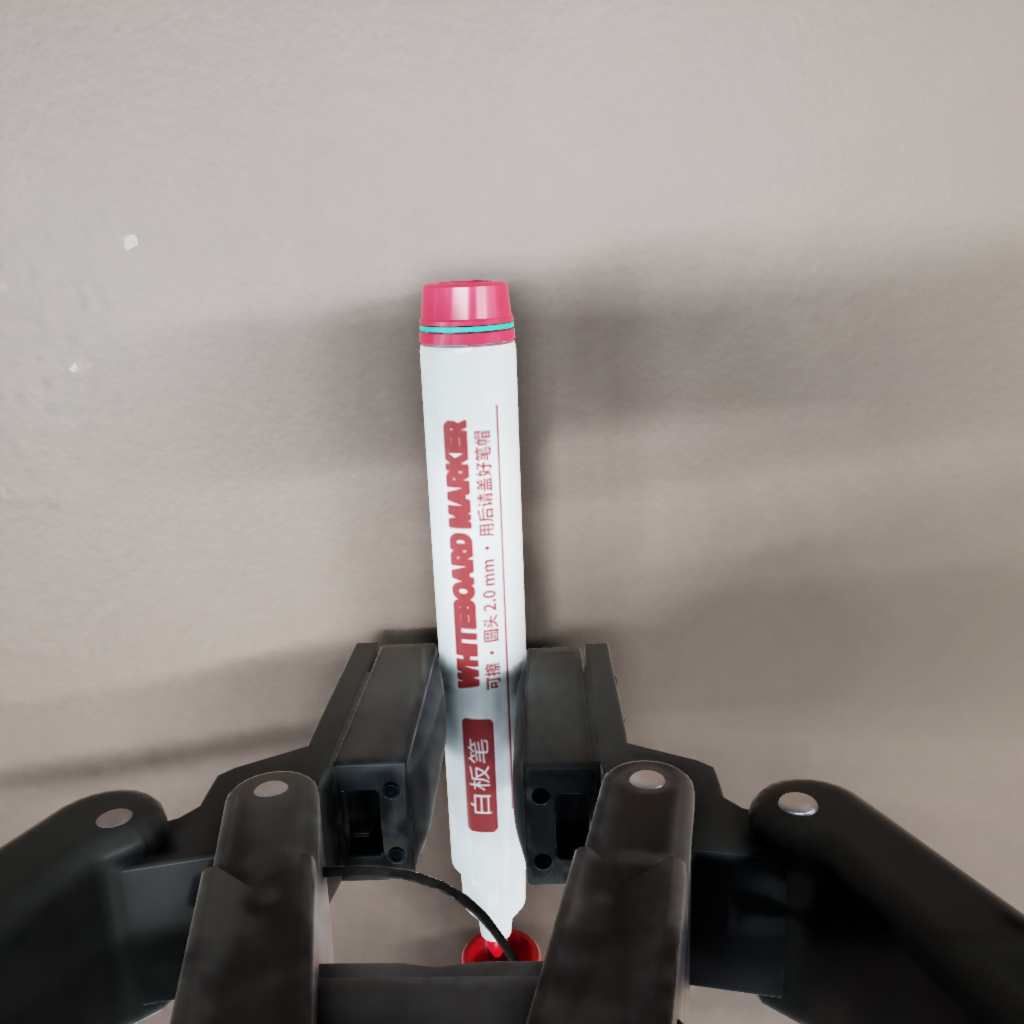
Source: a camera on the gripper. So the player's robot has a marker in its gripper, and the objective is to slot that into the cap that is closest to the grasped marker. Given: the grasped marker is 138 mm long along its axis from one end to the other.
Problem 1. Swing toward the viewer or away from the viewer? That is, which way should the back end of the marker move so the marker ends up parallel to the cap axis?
away
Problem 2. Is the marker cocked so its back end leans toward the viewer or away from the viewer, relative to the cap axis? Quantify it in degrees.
toward, 2°
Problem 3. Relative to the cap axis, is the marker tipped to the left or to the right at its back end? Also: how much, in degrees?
left, 1°
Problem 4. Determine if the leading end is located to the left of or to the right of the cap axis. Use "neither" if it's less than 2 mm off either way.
neither
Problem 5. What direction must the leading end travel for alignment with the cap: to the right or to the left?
right
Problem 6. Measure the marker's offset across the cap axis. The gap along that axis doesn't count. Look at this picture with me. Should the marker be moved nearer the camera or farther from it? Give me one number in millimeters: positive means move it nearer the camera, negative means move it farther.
-1.8 mm
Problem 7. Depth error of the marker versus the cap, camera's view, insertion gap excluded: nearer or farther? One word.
nearer
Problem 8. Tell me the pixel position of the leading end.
(497, 954)
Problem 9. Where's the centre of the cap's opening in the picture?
(501, 953)
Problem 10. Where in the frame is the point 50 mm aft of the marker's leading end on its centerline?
(487, 743)
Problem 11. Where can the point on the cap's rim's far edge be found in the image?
(500, 931)
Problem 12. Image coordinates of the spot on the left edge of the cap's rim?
(468, 955)
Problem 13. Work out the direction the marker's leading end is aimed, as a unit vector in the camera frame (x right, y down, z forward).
[0.04, 0.96, 0.28]
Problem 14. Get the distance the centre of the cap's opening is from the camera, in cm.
22.0 cm
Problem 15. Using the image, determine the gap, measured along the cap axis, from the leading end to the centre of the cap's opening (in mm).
1.4 mm
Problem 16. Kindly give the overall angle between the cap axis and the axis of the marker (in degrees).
2°
